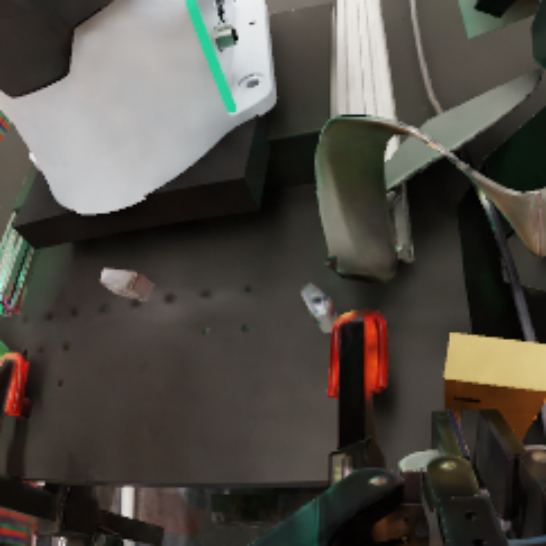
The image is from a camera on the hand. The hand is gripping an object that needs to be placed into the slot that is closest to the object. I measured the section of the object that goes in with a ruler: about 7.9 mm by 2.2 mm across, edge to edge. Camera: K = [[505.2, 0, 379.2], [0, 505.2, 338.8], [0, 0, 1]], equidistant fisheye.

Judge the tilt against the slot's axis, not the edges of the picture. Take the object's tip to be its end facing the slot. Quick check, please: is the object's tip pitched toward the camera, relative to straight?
Yes
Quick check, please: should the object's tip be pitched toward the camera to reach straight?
No
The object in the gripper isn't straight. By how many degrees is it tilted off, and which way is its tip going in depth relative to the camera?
13°, tip toward the camera
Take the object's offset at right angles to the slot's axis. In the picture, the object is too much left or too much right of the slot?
Too much right
